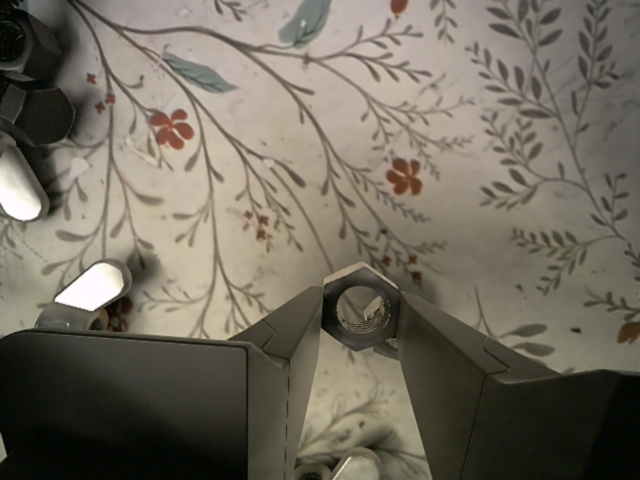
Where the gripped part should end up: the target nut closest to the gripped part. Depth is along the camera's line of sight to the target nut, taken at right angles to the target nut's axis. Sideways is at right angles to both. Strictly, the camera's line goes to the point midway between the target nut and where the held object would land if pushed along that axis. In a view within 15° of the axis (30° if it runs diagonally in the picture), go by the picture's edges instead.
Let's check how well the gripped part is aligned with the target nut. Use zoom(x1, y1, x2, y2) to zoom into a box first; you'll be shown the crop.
zoom(190, 190, 440, 440)
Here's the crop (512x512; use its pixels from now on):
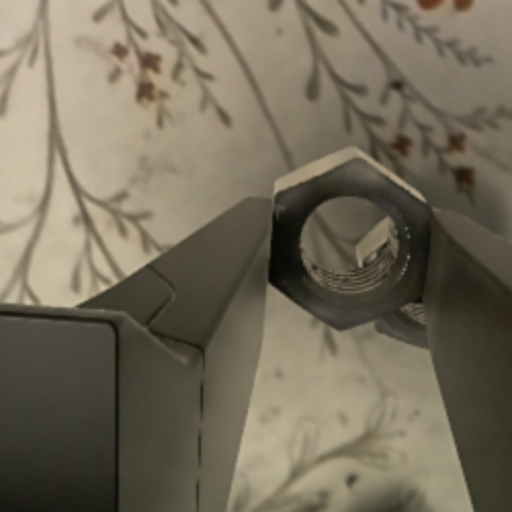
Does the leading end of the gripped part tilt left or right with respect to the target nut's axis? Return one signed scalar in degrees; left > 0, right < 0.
-1
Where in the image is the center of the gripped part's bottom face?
[343, 225]
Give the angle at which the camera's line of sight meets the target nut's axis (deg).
23
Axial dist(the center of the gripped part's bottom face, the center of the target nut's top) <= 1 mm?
no
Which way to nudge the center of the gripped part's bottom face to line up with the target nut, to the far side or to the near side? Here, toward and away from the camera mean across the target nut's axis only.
far side
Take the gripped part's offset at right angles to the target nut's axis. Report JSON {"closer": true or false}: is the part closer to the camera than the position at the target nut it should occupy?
{"closer": true}
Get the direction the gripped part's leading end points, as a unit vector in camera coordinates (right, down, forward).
[0.02, -0.10, 0.99]
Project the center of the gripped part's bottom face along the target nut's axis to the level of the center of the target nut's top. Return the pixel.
[337, 210]
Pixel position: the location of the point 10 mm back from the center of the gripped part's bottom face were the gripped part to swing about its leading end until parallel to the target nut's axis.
[350, 242]
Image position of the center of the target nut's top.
[433, 286]
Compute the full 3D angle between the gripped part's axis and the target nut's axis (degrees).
1
